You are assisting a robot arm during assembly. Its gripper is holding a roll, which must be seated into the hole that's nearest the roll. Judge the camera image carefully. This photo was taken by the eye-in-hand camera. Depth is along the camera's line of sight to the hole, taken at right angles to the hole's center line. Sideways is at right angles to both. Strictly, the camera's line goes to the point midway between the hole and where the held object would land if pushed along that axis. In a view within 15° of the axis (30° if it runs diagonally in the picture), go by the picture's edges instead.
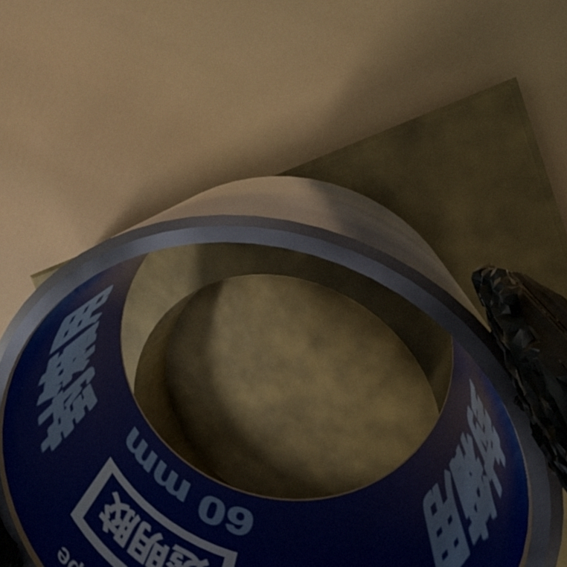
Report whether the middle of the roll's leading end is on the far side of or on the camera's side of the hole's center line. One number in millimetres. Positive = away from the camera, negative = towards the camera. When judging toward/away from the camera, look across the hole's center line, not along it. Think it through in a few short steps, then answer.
Leading end at x=275, y=357, hole at x=271, y=426
Gap along the axis ≈ 13.8 mm
Pushed straight in, it lands at x=288, y=337
Its miss has a component of 84.0 px towards the camera
Scale that way ≈ 3.37 px/mm
Offset = 84.0 / 3.37 = 24.9 mm
So: -24.9
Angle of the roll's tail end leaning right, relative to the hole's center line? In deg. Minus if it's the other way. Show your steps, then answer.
Leading end at x=275, y=357
50 mm back along its center line: x=237, y=489
If it were straight, that would be at x=193, y=475
The difference has a component of 46.0 px right
At about 6.8 px/mm, that's 46.0 / 6.8 = 6.8 mm
Its tail end leans asin(6.8 / 50) = 8° that way, so its leading end points left
So: +8
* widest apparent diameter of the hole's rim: 325 px
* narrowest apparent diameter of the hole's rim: 270 px
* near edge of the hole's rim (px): x=350, y=298
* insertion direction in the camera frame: [0.38, -0.24, 0.90]
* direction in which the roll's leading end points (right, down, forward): [0.24, -0.27, 0.93]
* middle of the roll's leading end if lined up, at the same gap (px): x=257, y=452
